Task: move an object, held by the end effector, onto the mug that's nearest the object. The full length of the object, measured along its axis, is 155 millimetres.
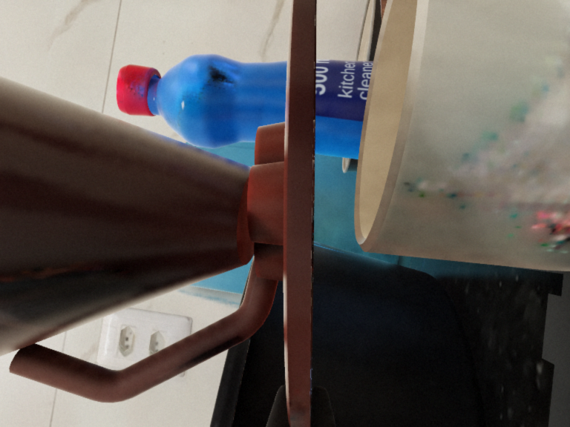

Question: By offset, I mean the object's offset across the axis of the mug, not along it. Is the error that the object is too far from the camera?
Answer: Yes

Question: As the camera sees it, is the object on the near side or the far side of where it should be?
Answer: the far side

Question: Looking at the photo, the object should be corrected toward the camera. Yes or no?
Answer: Yes

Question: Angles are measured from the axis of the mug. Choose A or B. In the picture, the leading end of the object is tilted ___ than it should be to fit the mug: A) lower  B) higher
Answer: B

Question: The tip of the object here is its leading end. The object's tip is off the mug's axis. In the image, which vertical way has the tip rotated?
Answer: Up

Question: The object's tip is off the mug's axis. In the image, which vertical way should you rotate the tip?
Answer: Down

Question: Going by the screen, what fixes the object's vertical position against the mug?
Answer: Bring it higher

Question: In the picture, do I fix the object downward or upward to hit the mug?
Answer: Fix it upward in the picture.

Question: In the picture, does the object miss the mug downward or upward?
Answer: It misses downward in the picture.
